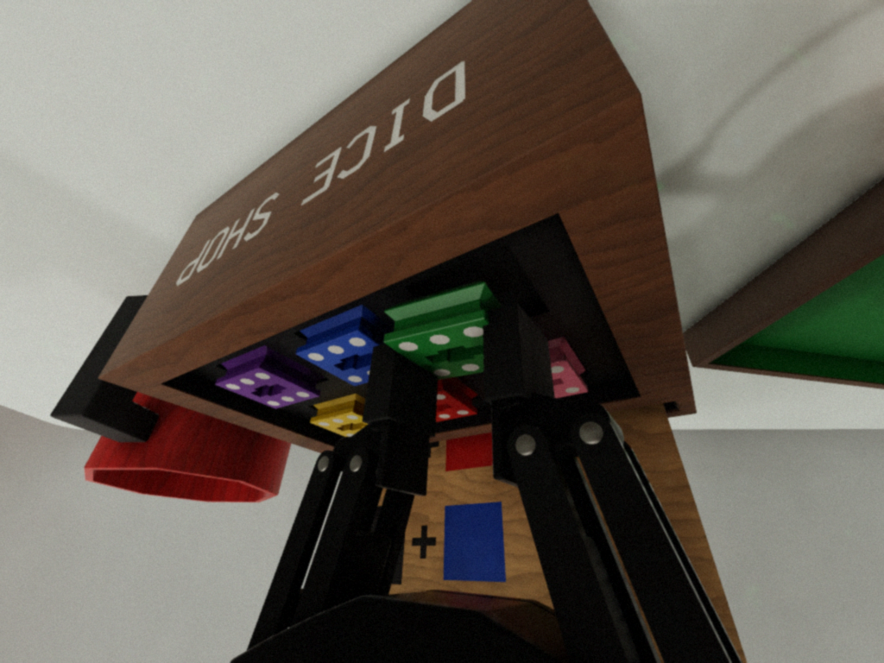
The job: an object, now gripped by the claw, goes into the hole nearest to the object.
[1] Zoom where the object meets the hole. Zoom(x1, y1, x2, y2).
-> zoom(310, 90, 610, 390)
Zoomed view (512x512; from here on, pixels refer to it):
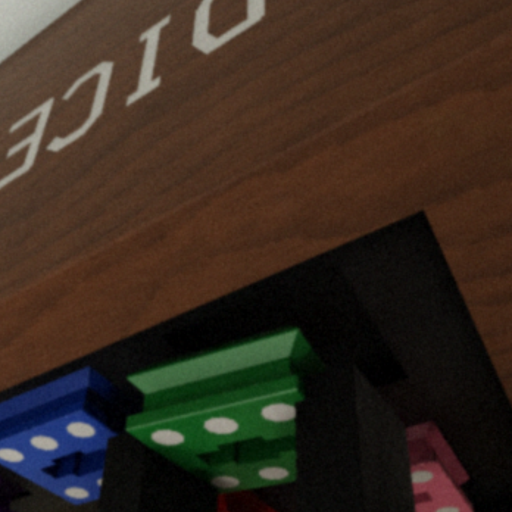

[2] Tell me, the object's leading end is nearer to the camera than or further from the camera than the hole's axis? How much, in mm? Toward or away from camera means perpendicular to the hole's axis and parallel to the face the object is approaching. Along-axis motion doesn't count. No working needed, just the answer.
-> 0.3 mm further

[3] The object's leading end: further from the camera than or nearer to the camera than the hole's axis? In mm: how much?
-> 0.3 mm further

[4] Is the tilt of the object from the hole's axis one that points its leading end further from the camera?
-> no

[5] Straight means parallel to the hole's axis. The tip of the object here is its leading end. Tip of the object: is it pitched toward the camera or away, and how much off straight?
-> Toward, 4°

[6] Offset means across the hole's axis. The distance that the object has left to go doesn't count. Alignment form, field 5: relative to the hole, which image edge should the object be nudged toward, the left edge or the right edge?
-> Right edge

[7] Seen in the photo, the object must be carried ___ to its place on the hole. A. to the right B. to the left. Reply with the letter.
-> A

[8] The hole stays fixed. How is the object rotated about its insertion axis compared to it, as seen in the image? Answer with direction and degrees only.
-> clockwise 4 degrees

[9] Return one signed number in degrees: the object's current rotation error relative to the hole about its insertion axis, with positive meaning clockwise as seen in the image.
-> 4

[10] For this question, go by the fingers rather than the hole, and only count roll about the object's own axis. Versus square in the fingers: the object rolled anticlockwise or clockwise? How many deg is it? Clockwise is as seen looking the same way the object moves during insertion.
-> 5° clockwise

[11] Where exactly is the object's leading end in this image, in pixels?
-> (250, 385)

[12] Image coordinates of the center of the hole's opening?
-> (288, 357)

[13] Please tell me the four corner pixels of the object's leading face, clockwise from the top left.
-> (135, 363), (294, 316), (355, 405), (218, 435)

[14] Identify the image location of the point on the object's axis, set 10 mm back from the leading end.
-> (249, 444)

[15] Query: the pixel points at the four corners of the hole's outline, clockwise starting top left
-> (159, 336), (336, 262), (410, 377), (255, 425)

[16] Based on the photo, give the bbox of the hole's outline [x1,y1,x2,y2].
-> [159, 262, 410, 425]

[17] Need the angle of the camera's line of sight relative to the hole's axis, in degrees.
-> 51

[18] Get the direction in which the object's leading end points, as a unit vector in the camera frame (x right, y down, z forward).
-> [0.04, -0.87, 0.49]

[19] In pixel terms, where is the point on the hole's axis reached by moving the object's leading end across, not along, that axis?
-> (289, 383)

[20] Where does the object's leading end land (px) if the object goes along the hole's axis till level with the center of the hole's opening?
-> (250, 359)

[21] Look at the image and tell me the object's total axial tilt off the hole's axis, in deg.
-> 4
